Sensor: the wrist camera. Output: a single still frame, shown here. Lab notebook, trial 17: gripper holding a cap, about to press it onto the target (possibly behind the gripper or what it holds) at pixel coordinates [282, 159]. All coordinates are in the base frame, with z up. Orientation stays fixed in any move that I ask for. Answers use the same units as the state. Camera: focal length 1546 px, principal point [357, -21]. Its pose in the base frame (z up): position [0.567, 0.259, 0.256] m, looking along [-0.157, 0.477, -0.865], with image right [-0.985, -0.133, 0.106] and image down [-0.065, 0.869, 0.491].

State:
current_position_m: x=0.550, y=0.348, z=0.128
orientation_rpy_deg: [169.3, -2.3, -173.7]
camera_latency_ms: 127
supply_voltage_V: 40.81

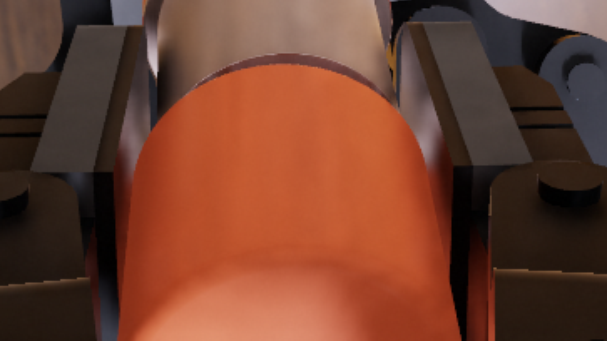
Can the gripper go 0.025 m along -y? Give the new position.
x=0.550, y=0.323, z=0.128

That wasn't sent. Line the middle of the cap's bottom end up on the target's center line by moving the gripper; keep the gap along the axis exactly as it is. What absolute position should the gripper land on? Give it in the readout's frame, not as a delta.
x=0.549, y=0.349, z=0.128
